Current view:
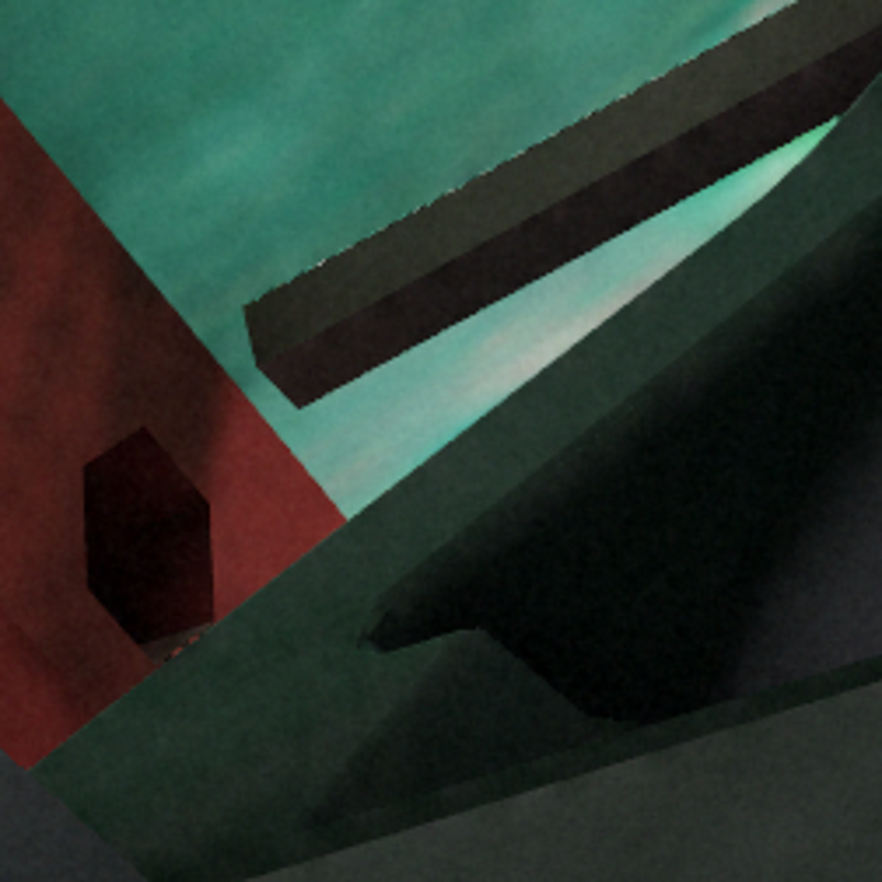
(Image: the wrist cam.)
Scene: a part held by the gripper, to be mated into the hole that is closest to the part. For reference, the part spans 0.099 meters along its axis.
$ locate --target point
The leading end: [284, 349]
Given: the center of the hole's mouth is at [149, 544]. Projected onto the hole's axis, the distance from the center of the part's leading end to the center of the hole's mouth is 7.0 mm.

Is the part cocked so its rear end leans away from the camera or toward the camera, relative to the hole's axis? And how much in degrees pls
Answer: Away, 3 deg
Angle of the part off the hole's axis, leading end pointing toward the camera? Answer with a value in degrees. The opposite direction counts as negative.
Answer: 3
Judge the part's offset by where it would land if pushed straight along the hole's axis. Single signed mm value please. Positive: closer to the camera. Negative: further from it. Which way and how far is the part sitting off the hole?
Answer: -2
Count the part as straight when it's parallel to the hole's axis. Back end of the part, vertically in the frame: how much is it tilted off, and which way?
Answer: 10°, up
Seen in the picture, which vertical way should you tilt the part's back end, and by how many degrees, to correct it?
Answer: Down, 10°
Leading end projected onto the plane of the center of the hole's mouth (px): [136, 399]
